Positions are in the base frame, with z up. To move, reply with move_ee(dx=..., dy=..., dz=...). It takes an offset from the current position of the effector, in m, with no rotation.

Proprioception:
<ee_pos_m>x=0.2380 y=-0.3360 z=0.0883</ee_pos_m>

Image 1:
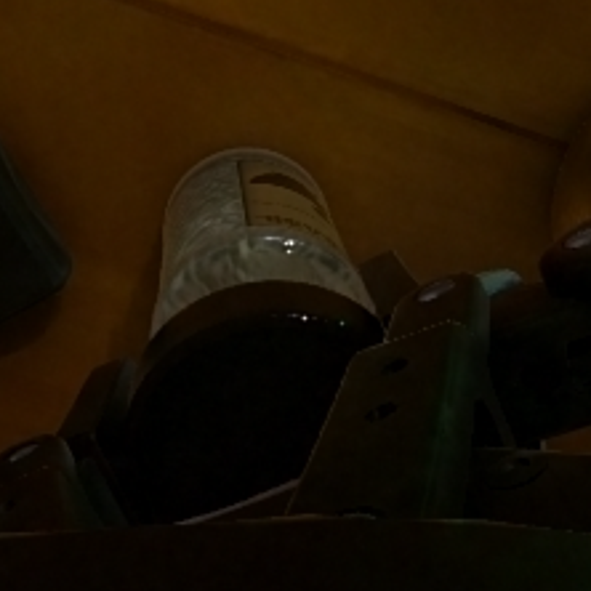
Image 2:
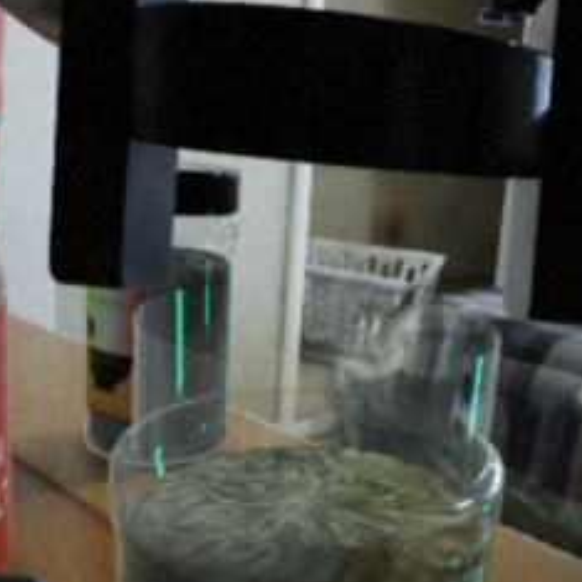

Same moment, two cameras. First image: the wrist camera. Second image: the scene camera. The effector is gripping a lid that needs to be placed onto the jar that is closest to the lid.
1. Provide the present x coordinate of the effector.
0.2380
